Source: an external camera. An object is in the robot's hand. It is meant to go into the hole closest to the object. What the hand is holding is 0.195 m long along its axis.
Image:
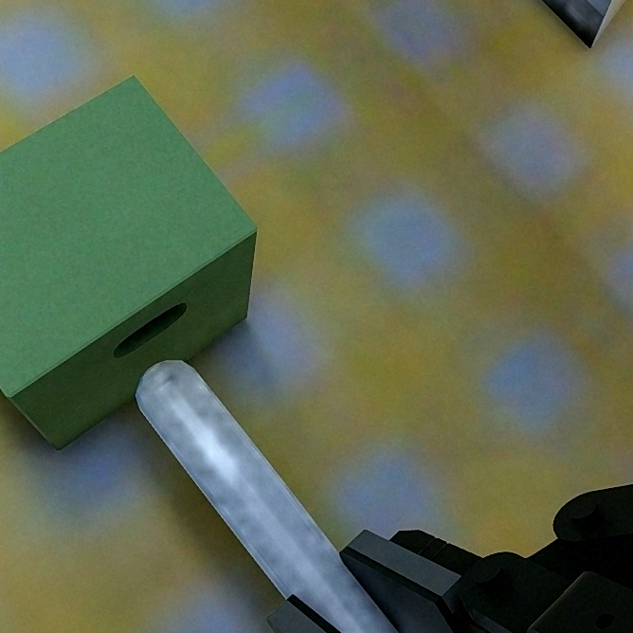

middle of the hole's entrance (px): (150,330)
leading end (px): (151,367)
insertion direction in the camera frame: [-0.63, -0.76, 0.18]
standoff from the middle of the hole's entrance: 8 mm
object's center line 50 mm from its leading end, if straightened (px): (295,557)
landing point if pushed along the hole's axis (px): (130,339)
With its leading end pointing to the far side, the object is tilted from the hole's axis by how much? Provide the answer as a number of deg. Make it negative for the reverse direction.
-1
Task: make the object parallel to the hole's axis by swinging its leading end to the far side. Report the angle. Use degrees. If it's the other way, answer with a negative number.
1
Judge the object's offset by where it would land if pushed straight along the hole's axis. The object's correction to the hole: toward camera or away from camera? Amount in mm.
Away from camera, 3 mm.
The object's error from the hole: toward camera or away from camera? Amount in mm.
Toward camera, 3 mm.
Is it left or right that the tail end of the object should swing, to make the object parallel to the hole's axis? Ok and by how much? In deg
right, 1 deg
